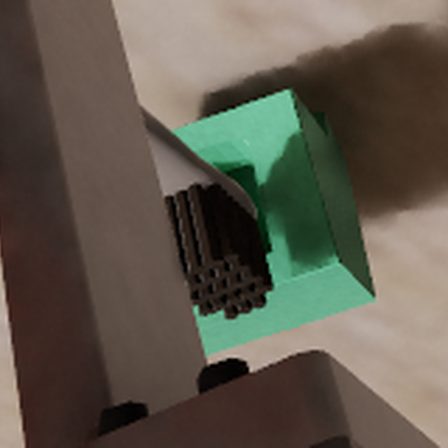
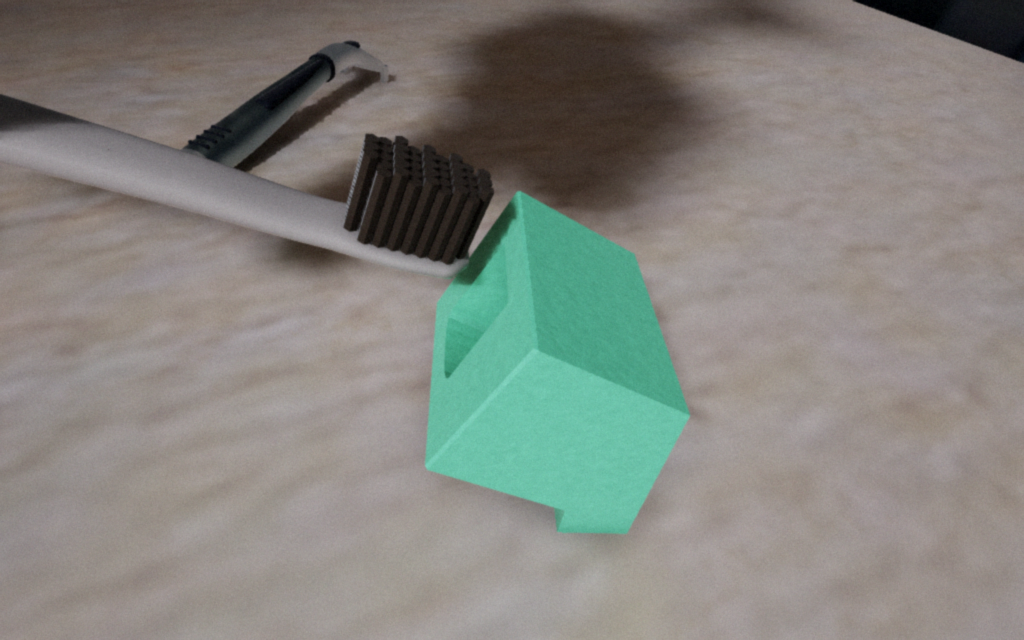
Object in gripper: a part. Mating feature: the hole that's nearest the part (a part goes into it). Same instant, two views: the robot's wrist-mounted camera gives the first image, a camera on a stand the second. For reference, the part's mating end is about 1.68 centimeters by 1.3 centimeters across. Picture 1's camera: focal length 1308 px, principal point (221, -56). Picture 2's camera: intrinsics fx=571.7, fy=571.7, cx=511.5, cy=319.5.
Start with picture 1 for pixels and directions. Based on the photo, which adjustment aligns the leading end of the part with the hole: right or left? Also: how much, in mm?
Left, 7 mm
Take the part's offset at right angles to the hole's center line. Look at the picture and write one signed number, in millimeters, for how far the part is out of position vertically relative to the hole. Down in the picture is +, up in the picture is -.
+12 mm
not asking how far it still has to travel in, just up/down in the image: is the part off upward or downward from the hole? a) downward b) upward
a
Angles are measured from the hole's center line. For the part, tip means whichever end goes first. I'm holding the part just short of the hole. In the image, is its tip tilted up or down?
Down
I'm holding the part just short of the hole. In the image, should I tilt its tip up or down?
Up
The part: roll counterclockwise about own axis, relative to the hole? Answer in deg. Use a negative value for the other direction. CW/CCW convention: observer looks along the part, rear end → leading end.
1.5
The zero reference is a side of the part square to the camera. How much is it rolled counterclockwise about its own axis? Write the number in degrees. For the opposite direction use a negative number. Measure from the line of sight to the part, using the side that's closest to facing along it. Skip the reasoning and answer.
-32.4
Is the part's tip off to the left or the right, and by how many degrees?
The right, 7.3°
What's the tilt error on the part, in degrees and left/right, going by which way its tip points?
7.3° right
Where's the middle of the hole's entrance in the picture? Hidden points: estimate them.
(212, 207)
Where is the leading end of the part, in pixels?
(241, 268)
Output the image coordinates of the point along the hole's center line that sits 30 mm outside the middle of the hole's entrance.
(150, 152)
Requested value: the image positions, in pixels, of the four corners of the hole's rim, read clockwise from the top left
(152, 165), (246, 133), (276, 251), (178, 284)
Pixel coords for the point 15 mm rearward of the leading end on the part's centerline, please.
(200, 232)
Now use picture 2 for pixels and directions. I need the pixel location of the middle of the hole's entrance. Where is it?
(473, 311)
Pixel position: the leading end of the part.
(480, 227)
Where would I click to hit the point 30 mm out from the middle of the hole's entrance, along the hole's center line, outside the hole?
(305, 238)
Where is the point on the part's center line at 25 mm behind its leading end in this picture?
(322, 183)
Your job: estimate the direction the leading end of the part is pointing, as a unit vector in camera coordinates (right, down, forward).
[0.91, 0.20, 0.37]
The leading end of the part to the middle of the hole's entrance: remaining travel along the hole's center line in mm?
7 mm
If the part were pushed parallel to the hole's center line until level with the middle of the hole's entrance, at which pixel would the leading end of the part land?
(514, 244)
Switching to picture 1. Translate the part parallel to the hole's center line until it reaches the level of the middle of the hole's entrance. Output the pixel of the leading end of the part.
(253, 277)
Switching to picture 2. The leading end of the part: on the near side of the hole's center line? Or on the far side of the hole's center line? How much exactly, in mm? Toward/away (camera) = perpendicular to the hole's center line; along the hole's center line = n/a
Near side, 4 mm
